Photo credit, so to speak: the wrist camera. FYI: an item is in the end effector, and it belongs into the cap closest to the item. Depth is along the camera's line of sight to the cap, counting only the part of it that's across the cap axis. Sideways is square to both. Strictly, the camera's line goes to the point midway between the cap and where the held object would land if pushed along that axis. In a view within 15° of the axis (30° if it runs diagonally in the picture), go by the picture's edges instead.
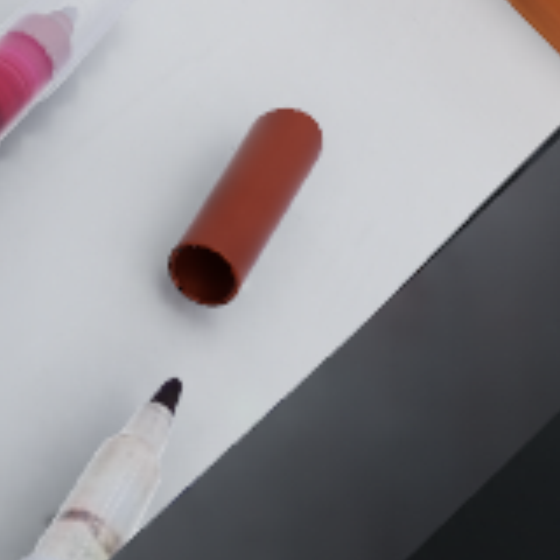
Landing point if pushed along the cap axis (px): [225, 297]
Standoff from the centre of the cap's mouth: 19 mm
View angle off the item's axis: 45°
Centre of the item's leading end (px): [177, 380]
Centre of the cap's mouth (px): [203, 275]
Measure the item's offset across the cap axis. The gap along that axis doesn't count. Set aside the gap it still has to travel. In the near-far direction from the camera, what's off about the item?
It's too far from the camera.
